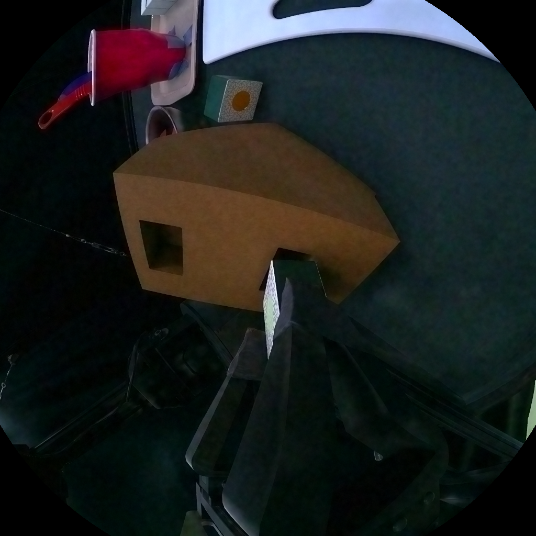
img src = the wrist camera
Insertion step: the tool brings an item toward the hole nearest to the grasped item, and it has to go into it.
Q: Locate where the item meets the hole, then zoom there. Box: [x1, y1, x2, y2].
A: [210, 200, 340, 330]
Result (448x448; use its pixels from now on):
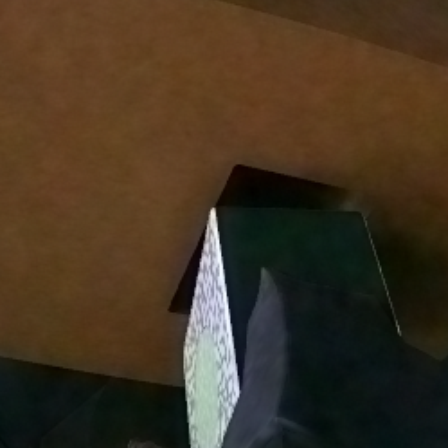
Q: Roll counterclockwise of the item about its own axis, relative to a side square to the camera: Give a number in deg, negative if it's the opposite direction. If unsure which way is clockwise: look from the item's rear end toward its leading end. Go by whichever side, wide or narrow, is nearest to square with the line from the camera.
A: -17
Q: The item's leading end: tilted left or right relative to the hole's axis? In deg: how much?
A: left, 6°
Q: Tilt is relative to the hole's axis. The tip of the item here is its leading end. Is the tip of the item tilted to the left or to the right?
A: The tip is tilted to the left.
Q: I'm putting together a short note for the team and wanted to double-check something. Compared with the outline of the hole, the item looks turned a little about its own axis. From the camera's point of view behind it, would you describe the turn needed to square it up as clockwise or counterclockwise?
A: Clockwise
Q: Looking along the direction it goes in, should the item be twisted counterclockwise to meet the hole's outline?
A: No.
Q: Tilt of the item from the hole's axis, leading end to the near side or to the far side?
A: far side
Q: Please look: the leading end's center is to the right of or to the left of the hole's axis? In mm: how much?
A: left, 0.2 mm
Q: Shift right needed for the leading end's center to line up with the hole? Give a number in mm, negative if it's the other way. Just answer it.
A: 0.2
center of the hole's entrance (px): (264, 260)
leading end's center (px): (263, 286)
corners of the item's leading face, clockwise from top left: (211, 200), (363, 205), (302, 350), (181, 351)
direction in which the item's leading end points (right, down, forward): [-0.08, -0.75, 0.66]
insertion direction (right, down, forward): [0.02, -0.78, 0.63]
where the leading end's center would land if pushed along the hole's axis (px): (262, 259)
